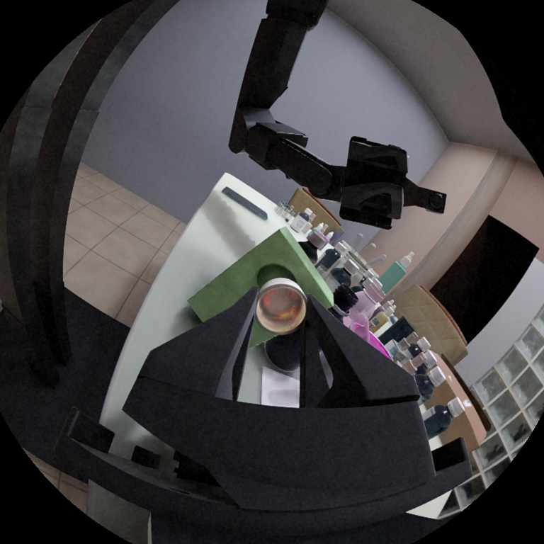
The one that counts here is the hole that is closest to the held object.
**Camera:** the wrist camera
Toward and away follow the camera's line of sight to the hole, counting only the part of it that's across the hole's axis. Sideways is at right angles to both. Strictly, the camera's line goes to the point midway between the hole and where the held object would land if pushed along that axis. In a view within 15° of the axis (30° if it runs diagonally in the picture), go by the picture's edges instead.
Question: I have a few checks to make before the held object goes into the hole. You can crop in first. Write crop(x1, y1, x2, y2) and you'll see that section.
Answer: crop(220, 230, 350, 360)
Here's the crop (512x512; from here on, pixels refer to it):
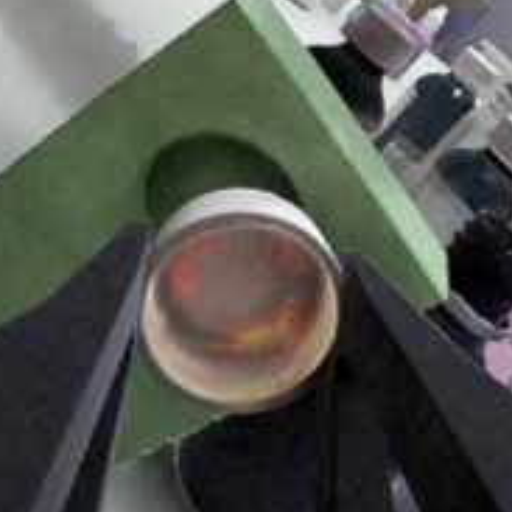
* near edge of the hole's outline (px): (258, 146)
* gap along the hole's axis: 17.3 mm
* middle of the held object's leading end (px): (237, 276)
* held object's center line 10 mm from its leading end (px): (239, 301)
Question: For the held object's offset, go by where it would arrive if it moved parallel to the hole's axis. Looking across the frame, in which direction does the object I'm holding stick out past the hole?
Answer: To the right.
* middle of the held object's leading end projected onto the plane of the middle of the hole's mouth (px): (259, 235)
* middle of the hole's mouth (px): (213, 220)
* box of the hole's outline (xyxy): [127, 132, 303, 303]
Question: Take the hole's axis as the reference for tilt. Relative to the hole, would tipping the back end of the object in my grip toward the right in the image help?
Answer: No
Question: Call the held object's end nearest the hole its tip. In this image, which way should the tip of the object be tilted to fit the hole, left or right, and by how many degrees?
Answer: Right, 10 degrees
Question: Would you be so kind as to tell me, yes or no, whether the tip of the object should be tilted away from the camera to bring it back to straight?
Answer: No
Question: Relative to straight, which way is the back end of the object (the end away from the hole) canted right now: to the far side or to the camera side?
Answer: Camera side
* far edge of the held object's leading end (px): (194, 349)
